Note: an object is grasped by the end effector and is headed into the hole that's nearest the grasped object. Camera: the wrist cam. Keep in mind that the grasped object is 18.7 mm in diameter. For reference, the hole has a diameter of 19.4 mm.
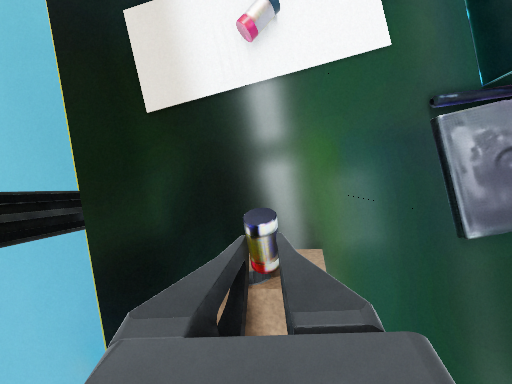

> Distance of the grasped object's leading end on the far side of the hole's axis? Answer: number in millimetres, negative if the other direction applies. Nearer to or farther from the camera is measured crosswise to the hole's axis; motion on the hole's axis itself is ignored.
0

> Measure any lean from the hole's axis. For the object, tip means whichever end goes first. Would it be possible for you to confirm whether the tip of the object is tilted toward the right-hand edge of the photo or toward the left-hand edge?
It is tilted toward the right-hand edge.

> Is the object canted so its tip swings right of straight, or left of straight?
Right

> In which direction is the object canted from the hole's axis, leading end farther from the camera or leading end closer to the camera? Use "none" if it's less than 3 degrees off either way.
farther
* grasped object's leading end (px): [266, 262]
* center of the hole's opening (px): [251, 277]
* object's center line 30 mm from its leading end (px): [260, 221]
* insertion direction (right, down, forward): [0.09, 1.00, 0.01]
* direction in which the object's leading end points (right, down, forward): [0.13, 0.90, 0.43]
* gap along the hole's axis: 8 mm
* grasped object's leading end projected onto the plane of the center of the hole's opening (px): [267, 275]
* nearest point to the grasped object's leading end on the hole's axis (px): [250, 264]
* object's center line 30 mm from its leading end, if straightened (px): [262, 213]
